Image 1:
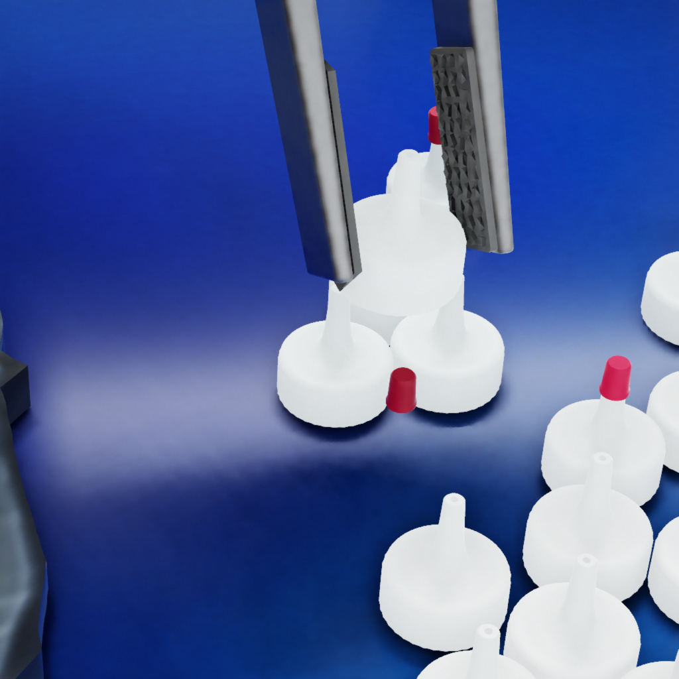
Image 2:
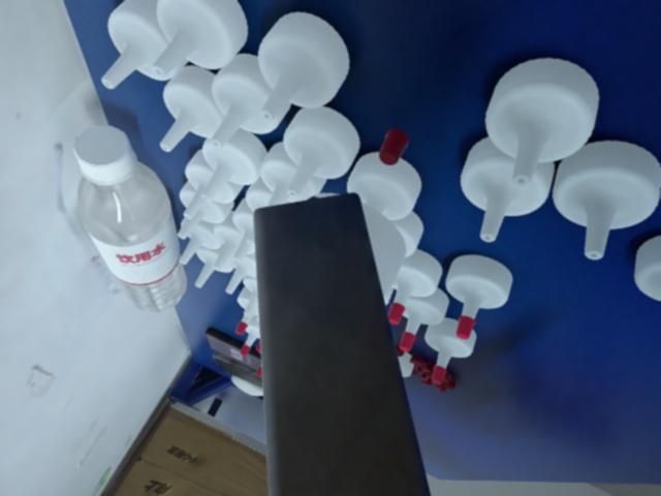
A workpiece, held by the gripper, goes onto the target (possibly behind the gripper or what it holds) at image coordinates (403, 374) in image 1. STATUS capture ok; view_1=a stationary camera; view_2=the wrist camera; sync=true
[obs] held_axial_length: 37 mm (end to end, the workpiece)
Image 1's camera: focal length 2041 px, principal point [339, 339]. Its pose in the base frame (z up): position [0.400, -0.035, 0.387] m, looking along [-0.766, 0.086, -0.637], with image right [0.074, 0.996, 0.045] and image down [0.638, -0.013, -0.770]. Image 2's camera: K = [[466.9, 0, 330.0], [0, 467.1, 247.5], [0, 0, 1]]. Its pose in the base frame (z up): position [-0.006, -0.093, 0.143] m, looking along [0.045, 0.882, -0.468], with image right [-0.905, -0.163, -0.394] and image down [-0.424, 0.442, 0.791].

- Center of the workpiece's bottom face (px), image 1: [396, 273]
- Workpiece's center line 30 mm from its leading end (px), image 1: [407, 179]
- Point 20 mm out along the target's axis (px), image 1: [408, 315]
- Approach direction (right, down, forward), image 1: [-0.04, 0.77, 0.64]
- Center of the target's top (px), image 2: [387, 159]
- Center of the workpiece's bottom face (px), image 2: [352, 232]
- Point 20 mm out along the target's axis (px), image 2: [365, 204]
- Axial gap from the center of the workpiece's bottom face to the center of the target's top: 33.5 mm
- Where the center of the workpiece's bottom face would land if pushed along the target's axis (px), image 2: [391, 151]
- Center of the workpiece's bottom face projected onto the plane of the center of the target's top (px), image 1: [388, 374]

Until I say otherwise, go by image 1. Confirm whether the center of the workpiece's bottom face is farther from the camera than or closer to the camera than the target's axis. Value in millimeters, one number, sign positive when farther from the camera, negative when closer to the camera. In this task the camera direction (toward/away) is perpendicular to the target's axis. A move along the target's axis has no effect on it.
-0.4

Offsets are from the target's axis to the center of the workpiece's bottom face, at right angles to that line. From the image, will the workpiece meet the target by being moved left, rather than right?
No

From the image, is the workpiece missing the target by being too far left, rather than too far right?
Yes

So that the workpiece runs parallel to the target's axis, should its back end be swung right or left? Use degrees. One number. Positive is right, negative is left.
-1

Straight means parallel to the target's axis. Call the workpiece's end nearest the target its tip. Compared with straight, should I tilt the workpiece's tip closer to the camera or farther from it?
Closer to the camera.

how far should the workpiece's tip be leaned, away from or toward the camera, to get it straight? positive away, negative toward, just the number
-3°

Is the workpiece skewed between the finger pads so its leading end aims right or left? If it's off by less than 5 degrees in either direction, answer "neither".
neither

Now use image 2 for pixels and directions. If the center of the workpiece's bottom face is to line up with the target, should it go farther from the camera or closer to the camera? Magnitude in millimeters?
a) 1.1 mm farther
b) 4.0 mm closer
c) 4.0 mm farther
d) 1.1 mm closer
c

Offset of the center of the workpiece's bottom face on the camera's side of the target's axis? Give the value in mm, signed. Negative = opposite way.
4.0
